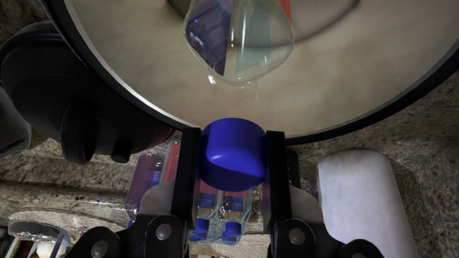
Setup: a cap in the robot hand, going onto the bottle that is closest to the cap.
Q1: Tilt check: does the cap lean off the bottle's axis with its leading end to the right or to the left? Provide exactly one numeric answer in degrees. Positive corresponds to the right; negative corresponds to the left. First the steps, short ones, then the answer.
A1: Leading end at (233,141)
20 mm back along its center line: (231,177)
If it were straight, that would be at (230,180)
The difference has a component of 0.5 px to the right
At about 2.38 px/mm, that's 0.5 / 2.38 = 0.2 mm
Its tail end leans asin(0.2 / 20) = 1° that way, so its leading end points to the left
Answer: -1
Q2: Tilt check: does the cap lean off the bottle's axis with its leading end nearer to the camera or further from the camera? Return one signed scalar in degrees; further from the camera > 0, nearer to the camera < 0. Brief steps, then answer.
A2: If it were straight, the cap would be seen about 57° from end-on
It's seen about 49° from end-on
Its tail end leans 57 - 49 = 8° nearer to the camera, so its leading end points further from the camera
Answer: 8
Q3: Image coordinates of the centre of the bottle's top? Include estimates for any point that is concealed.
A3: (234,93)
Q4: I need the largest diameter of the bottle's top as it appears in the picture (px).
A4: 47
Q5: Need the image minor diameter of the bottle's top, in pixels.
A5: 32
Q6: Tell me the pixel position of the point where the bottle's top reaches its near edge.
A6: (235,76)
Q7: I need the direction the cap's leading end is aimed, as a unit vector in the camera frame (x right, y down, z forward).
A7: [0.06, -0.73, 0.68]
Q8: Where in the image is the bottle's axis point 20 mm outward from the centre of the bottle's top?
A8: (231,123)
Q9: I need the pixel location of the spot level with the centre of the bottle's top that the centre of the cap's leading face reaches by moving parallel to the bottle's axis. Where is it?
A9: (237,91)
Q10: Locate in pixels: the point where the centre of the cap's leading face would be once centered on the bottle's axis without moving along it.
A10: (230,142)
